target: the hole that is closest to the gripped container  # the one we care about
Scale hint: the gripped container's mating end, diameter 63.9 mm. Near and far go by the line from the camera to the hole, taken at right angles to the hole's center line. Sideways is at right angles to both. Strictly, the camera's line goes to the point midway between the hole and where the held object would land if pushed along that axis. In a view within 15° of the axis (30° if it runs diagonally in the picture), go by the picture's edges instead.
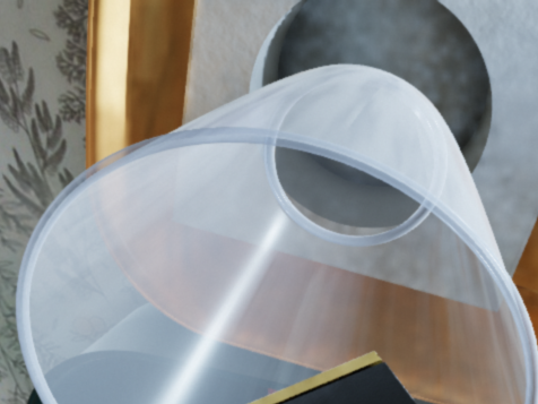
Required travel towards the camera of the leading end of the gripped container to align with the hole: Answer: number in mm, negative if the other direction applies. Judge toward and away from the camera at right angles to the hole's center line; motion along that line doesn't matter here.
+9
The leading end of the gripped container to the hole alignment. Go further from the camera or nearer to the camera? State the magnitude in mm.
nearer, 9 mm
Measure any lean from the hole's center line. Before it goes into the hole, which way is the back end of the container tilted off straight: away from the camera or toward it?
The back end is tilted 3° away from the camera.
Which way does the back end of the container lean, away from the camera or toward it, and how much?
Away from the camera, 3 degrees.
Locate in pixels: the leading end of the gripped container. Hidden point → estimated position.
(354, 161)
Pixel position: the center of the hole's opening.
(366, 114)
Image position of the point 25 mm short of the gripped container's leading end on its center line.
(339, 200)
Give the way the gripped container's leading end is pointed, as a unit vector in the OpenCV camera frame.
[0.18, -0.56, 0.81]
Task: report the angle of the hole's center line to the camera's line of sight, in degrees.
16°
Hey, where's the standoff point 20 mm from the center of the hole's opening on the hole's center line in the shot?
(357, 136)
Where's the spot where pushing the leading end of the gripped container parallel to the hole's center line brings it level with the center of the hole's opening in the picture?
(360, 146)
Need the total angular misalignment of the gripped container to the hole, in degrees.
3°
